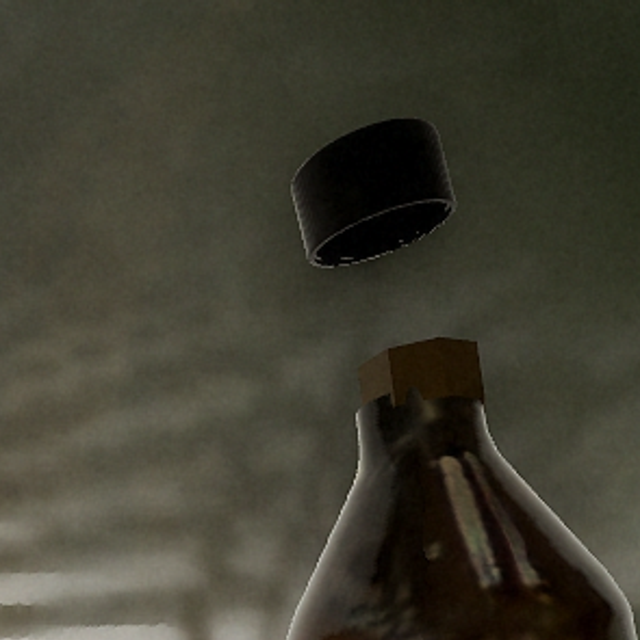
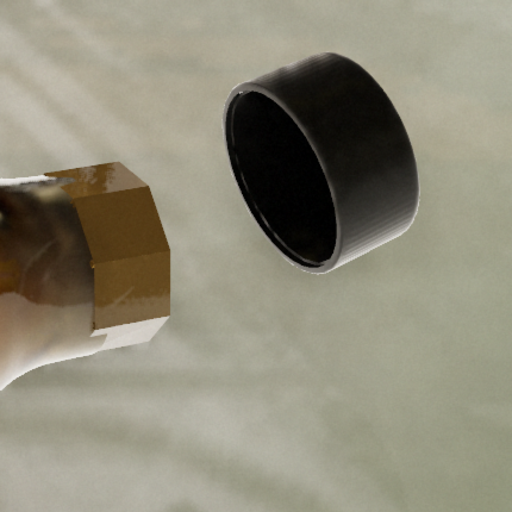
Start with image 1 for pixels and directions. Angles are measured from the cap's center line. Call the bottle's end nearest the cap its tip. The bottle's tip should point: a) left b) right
a
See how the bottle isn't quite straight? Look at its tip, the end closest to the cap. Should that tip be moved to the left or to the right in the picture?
Left
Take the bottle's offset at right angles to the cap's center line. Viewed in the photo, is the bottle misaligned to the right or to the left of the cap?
Right
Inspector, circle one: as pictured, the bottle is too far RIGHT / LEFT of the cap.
Right
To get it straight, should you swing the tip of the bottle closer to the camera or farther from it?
closer
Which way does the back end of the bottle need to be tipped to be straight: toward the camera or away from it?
The back end needs to be tipped away from the camera.
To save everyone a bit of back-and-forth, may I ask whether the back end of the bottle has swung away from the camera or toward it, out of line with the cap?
Toward
